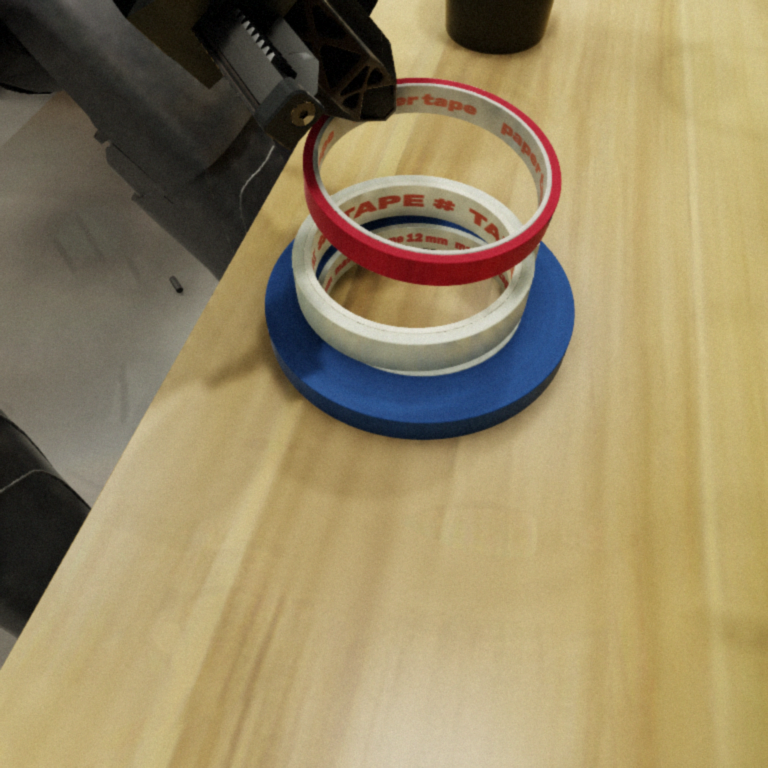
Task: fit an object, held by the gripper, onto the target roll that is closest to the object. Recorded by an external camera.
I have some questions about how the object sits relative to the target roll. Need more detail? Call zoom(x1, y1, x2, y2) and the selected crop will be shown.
zoom(220, 20, 640, 440)
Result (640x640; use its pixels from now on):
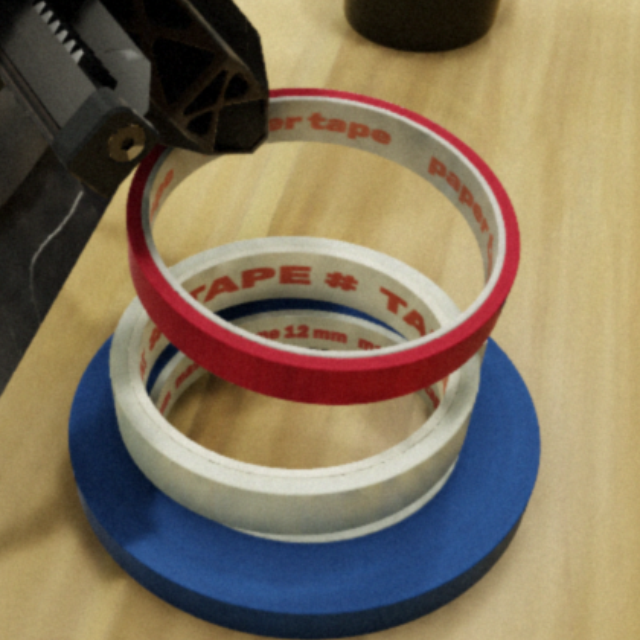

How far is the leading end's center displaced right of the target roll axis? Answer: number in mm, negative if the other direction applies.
+3.0

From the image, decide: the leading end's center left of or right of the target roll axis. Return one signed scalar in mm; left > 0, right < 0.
-3.0

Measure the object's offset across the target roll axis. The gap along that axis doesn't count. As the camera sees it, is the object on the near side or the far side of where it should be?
the far side

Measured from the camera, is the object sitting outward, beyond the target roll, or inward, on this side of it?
Outward

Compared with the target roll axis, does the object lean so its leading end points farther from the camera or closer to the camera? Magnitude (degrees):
farther, 7 degrees

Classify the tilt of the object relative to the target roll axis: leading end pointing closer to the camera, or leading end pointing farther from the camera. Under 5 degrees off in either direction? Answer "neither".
farther
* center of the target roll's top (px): (299, 349)
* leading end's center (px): (318, 254)
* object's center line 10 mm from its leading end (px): (324, 220)
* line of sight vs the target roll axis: 48 degrees
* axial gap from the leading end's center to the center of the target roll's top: 23.2 mm
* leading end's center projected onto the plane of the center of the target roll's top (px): (312, 333)
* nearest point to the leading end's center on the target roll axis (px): (303, 270)
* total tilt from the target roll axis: 8 degrees
